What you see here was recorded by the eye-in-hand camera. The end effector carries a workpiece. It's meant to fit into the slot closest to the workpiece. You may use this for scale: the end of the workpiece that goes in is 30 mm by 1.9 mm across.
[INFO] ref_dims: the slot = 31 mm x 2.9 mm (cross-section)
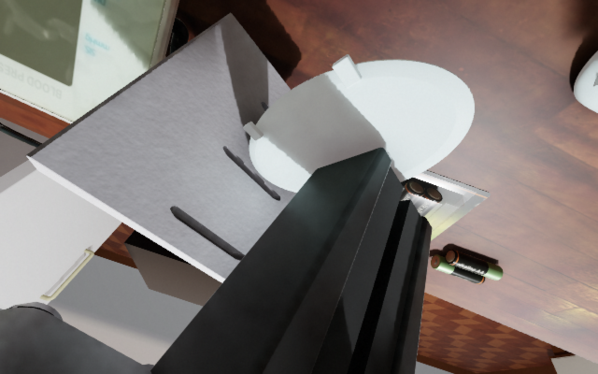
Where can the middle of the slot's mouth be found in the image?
[253, 175]
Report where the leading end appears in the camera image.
[261, 174]
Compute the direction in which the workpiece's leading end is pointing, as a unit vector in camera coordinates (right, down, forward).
[-0.68, 0.18, 0.71]
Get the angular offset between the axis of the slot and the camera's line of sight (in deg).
32°
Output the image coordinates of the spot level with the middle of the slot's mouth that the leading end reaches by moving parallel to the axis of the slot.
[258, 175]
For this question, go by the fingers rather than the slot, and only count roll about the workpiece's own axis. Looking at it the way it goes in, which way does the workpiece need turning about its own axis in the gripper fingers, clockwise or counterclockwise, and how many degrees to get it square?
6° clockwise
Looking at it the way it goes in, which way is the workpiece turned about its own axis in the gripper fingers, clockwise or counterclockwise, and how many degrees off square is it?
6° counterclockwise
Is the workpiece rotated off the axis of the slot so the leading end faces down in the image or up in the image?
Down
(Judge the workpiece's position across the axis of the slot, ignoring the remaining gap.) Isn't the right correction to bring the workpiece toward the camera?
Yes
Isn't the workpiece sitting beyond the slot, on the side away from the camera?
Yes
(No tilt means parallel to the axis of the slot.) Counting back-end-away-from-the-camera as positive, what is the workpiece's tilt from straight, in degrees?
3 degrees
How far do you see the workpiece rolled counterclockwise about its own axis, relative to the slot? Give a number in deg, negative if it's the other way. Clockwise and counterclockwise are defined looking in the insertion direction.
-1
